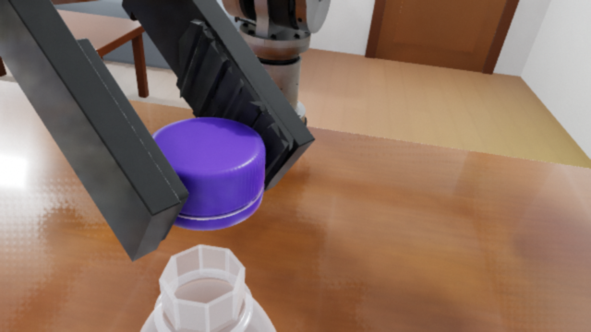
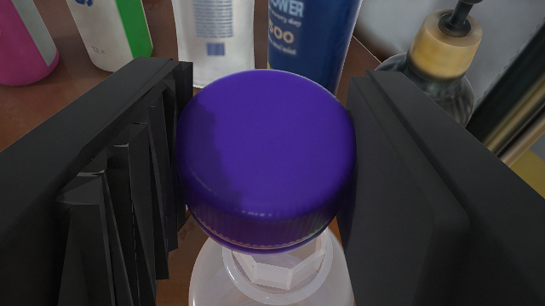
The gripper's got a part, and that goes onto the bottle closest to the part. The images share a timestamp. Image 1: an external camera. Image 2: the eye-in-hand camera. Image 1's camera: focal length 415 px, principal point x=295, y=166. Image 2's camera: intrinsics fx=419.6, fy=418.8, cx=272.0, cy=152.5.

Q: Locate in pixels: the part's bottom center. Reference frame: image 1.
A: x=208, y=193
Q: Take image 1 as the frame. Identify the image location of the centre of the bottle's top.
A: x=203, y=273
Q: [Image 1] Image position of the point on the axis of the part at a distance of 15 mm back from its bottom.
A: x=206, y=146
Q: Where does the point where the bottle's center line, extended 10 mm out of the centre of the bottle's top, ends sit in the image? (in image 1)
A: x=202, y=248
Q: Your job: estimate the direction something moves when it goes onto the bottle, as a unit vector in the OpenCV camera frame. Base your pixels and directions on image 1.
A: [-0.09, 0.83, 0.55]
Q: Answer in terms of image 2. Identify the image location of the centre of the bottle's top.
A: x=280, y=225
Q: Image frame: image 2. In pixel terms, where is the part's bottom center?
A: x=263, y=182
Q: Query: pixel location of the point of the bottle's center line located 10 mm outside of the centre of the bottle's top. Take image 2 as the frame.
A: x=283, y=207
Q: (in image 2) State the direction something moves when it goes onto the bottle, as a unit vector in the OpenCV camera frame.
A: [-0.04, 0.55, 0.83]
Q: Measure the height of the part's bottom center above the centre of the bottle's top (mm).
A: 26 mm
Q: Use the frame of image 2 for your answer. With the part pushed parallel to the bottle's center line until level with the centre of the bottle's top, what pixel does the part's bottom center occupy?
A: x=260, y=235
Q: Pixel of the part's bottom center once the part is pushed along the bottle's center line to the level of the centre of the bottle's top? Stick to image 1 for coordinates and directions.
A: x=210, y=260
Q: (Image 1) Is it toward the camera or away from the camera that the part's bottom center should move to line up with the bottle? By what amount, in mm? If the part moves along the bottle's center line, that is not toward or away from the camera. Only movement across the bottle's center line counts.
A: Toward, 5 mm
